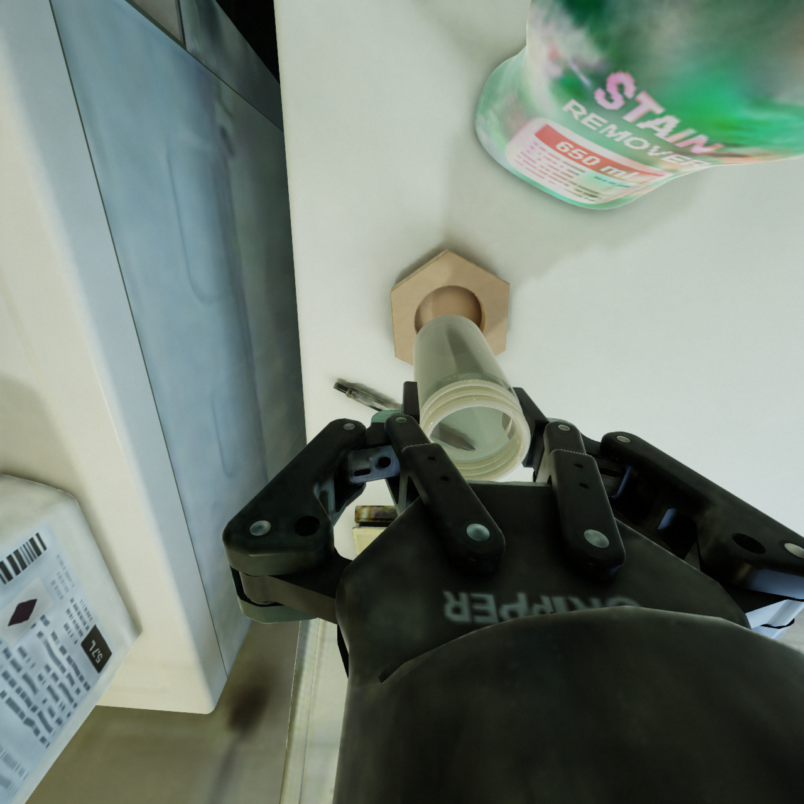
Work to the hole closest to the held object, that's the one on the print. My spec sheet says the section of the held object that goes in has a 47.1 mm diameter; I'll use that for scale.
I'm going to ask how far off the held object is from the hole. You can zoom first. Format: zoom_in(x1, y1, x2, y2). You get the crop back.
zoom_in(330, 240, 570, 480)
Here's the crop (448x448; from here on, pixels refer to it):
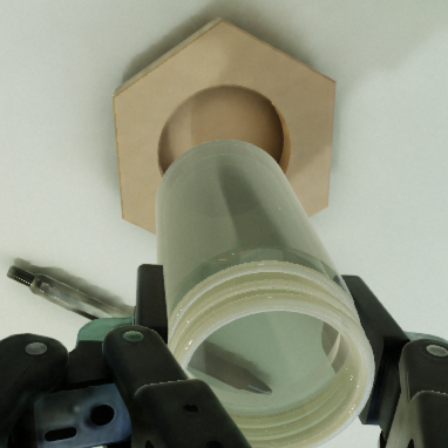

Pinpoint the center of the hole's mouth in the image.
(223, 153)

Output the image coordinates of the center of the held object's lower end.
(221, 201)

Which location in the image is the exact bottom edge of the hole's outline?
(219, 217)

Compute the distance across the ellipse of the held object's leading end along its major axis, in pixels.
131 px

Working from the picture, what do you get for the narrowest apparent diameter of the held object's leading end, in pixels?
119 px

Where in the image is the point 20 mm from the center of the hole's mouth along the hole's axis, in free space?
(228, 165)

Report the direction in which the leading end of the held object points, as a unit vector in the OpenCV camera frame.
[0.02, -0.50, 0.86]

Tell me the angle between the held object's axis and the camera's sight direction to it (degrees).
22.1°

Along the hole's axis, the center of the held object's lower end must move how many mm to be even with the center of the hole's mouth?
Can't tell exactly when looking along the axis: roughly 7 to 34 mm. A look from the side would settle it.

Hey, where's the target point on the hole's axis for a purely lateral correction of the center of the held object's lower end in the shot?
(231, 172)

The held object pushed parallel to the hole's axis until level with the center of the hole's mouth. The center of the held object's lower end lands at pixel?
(214, 180)

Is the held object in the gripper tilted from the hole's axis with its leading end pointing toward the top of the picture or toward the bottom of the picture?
Up

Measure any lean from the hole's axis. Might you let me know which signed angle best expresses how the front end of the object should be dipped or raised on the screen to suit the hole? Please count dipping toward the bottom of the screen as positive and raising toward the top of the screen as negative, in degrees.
+4.7°

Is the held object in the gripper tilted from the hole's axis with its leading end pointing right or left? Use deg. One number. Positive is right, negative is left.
-0.8

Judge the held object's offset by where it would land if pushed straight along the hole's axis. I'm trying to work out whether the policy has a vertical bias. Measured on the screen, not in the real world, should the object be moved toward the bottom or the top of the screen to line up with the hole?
Top

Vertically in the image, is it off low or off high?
Low

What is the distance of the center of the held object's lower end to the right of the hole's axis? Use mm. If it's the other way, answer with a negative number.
-3.1

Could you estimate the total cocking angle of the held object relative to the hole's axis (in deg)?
4.8°
